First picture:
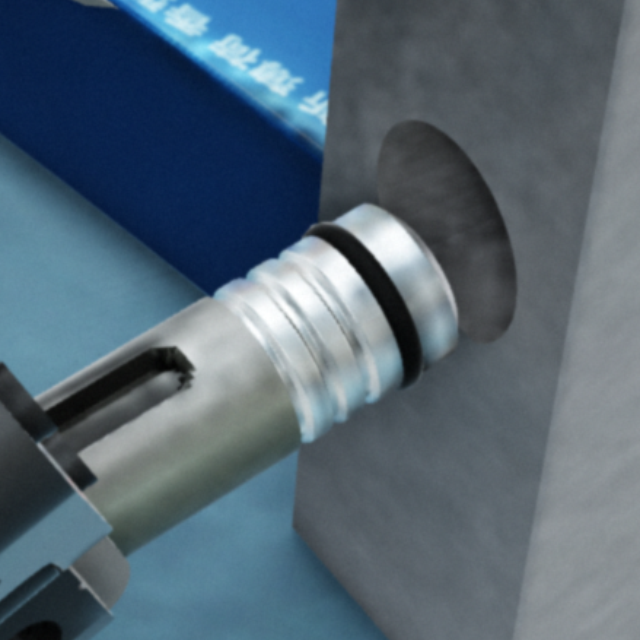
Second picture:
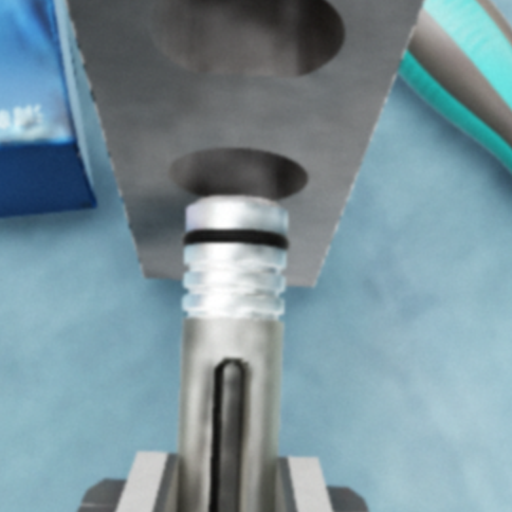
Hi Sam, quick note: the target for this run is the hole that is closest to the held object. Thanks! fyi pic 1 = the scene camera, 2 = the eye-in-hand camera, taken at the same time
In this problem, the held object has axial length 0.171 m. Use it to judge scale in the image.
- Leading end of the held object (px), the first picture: (417, 273)
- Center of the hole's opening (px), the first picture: (445, 233)
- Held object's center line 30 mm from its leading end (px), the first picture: (165, 426)
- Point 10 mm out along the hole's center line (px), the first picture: (362, 269)
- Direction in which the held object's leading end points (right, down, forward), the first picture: [0.78, -0.50, 0.38]
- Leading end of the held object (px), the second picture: (237, 202)
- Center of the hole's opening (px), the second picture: (238, 177)
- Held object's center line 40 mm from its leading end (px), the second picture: (228, 436)
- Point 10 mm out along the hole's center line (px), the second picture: (235, 234)
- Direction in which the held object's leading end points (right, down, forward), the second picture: [0.04, -1.00, 0.02]
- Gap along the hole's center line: 3 mm
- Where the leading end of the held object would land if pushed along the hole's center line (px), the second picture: (238, 186)
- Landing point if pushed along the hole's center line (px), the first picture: (442, 262)
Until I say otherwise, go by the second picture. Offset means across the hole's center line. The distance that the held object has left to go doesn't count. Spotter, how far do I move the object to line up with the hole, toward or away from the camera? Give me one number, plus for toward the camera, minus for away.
+4 mm
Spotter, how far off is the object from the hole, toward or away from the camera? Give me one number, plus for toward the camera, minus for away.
-4 mm
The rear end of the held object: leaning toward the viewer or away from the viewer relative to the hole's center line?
Away
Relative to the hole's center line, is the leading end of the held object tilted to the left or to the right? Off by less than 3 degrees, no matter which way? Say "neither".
neither
